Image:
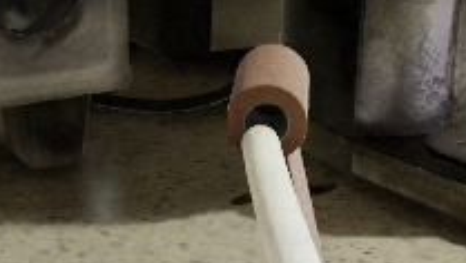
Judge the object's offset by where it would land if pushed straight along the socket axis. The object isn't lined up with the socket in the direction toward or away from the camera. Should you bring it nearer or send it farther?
Nearer
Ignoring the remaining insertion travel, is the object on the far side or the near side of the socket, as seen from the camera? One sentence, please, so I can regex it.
It is on the far side.
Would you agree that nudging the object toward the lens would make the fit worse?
No
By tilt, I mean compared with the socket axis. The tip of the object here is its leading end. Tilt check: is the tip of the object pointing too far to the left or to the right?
left
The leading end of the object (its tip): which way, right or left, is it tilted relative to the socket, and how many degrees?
Left, 5.7°
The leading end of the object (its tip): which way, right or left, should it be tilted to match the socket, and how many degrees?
Right, 5.7°
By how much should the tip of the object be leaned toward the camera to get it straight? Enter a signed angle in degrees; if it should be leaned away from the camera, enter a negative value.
2.2°
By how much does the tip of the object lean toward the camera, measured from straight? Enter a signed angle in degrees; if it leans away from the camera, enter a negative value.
-2.2°
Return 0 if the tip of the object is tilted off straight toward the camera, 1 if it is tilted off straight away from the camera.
1
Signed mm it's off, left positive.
1 mm
